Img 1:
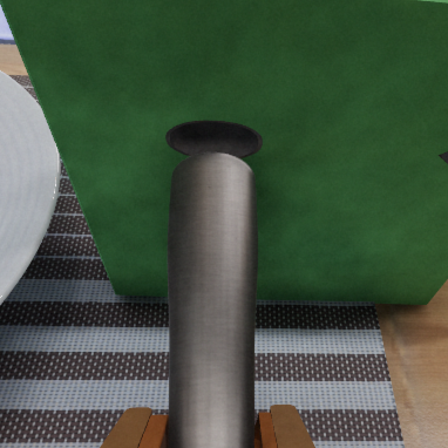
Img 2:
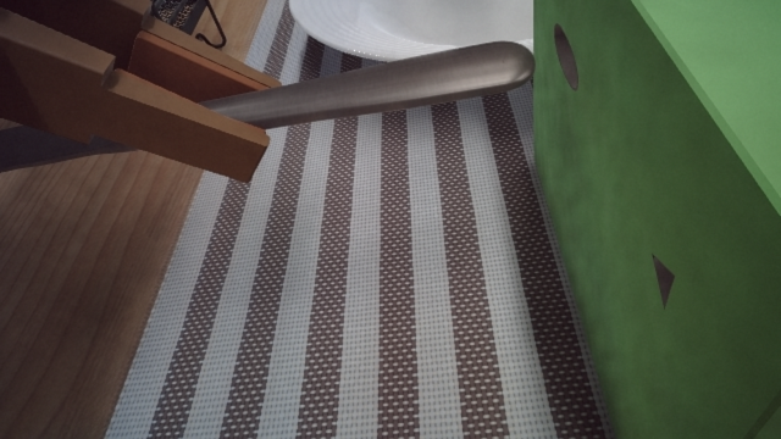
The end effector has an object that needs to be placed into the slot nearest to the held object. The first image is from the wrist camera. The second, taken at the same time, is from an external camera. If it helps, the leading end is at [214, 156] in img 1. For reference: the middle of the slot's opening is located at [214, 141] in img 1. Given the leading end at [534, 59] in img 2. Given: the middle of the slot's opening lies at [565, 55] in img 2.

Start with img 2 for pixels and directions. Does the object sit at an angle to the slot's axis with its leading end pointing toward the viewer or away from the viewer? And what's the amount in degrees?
1.0° away

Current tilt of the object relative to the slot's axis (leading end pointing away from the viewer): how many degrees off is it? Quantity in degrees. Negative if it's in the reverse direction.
1.0
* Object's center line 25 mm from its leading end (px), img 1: [212, 230]
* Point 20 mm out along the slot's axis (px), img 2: [479, 71]
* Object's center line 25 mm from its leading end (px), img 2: [429, 78]
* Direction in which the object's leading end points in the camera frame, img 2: [0.98, -0.15, -0.12]
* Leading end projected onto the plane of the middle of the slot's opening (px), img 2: [565, 53]
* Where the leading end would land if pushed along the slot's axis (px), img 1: [215, 138]

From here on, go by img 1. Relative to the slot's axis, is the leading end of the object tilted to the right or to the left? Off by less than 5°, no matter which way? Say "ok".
ok

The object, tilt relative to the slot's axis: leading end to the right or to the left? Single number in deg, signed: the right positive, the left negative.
-0.9
